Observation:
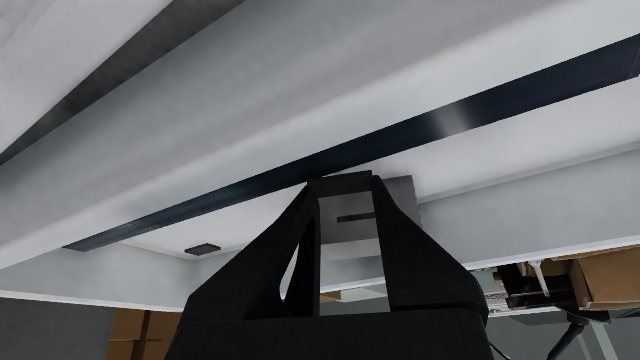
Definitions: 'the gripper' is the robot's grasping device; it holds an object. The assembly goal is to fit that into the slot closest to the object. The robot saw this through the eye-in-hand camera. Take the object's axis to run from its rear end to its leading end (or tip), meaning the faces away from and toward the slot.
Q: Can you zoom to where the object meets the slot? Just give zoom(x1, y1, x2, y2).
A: zoom(300, 150, 420, 270)
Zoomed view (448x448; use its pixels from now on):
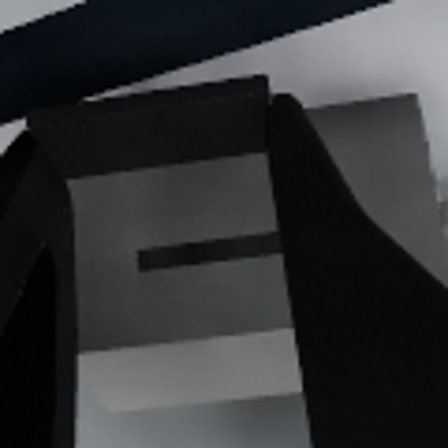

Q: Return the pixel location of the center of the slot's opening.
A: (234, 248)

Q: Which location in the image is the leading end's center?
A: (167, 157)

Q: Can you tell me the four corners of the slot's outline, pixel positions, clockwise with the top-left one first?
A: (135, 249), (332, 224), (336, 246), (137, 272)

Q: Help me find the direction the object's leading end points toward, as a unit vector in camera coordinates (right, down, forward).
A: [0.23, 0.46, 0.86]

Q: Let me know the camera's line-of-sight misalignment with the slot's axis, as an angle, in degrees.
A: 22°

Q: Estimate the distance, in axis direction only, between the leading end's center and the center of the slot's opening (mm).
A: 31.7 mm

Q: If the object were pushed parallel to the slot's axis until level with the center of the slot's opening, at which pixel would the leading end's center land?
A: (198, 249)

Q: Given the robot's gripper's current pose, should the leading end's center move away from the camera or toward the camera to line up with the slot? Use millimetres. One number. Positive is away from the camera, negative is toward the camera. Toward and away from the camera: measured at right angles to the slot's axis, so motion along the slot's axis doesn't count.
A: -1.5

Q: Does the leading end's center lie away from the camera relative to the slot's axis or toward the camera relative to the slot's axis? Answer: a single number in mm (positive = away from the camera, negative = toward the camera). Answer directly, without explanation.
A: 1.5

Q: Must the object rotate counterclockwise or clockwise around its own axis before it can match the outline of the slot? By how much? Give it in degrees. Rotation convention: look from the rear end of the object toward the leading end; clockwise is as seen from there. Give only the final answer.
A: counterclockwise, 1°

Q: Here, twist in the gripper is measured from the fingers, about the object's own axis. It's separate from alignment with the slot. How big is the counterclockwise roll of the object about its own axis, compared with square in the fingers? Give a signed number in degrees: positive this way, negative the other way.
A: 1

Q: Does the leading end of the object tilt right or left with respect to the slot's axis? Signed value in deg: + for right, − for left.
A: 1

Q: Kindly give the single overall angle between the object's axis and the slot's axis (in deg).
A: 1°
